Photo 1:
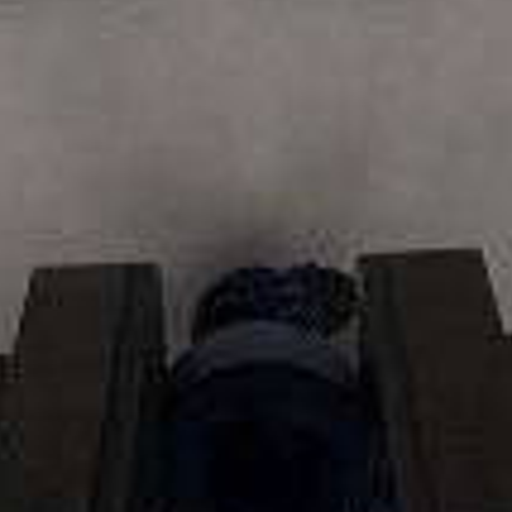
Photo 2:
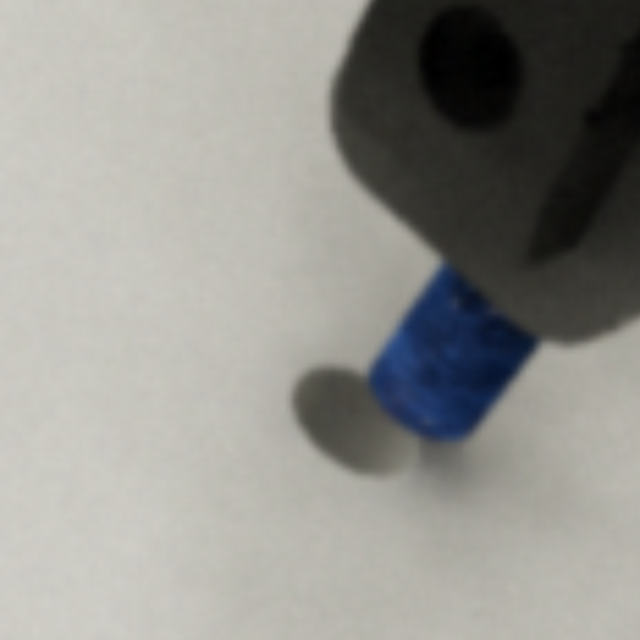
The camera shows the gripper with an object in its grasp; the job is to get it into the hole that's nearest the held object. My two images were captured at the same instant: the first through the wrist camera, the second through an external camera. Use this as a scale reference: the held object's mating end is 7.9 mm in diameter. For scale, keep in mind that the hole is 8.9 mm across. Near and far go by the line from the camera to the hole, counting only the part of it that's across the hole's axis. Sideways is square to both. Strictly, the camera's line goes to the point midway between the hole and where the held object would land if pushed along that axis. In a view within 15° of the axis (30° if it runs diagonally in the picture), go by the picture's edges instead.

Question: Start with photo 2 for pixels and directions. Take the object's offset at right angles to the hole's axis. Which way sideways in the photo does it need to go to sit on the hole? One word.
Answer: left
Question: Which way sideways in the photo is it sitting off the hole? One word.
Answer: right
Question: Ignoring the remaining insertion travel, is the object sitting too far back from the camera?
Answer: Yes.
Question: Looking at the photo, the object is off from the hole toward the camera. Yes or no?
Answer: No
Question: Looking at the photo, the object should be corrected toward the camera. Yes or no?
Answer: Yes
